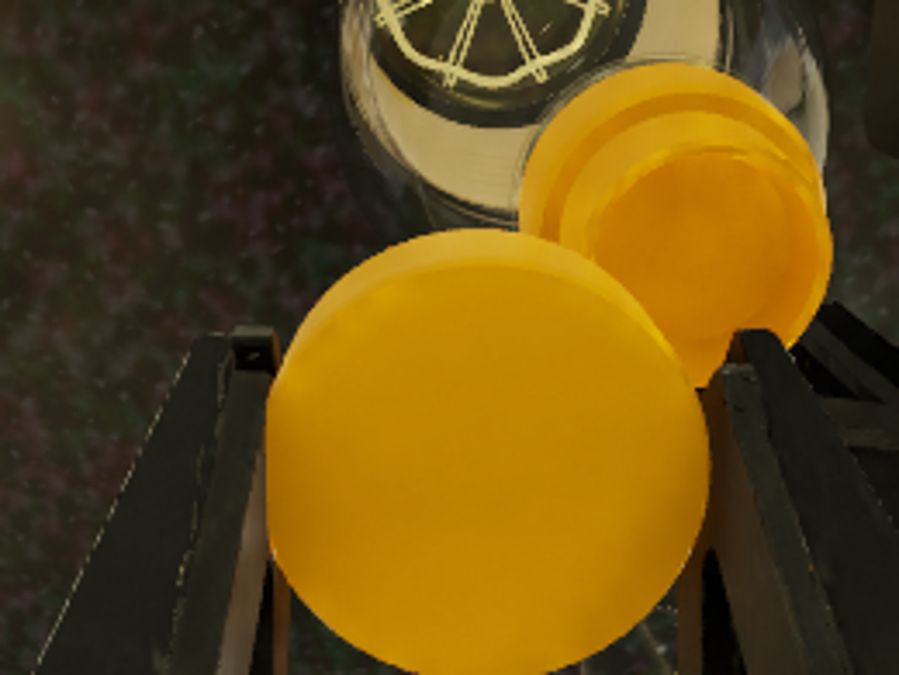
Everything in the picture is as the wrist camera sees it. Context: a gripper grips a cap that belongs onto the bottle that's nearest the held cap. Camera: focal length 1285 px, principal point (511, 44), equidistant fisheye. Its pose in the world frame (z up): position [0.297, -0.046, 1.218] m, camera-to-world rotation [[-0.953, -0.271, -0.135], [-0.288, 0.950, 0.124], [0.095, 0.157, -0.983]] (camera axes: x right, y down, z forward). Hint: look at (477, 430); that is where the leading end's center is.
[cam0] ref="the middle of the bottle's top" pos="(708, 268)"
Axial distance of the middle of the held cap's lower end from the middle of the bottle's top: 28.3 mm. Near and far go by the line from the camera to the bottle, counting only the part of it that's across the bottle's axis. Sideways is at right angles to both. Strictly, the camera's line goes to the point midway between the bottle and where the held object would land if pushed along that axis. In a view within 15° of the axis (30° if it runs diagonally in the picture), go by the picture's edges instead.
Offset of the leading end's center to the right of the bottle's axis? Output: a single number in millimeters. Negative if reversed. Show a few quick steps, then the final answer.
Leading end at (477, 430), bottle at (708, 268)
Gap along the axis ≈ 28.3 mm
Pushed straight on, it lands at (456, 294)
Its miss has a component of 241.9 px to the left
Scale that way ≈ 10.84 px/mm
Offset = 241.9 / 10.84 = 22.3 mm
So: -22.3

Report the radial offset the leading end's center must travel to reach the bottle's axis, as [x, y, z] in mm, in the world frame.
[-22.1, -8.4, 0.0]

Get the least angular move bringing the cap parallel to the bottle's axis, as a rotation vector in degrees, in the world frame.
[-9, -5, 0]

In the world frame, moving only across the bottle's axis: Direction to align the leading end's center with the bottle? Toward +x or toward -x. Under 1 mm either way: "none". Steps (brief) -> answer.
Move to the right ≈ 22.3 mm, along [-0.76, -0.65, 0.00]
Move further from the camera ≈ 7.9 mm, along [-0.65, 0.76, 0.00]
x: 22.3 × -0.76 + 7.9 × -0.65 = -22.1 mm
So: -x

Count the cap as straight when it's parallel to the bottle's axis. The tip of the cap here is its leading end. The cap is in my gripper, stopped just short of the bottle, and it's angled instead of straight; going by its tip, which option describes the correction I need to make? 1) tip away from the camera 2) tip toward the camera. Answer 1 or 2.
2

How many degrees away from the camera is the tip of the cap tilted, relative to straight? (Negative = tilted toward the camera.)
10°

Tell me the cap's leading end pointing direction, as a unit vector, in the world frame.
[-0.09, 0.16, -0.98]
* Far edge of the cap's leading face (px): (560, 597)
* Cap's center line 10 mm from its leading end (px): (482, 472)
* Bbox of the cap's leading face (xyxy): [273, 228, 680, 615]
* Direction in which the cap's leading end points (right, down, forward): [-0.06, 0.02, 1.00]
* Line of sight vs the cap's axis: 16°
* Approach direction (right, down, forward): [-0.10, -0.16, 0.98]
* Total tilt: 10°
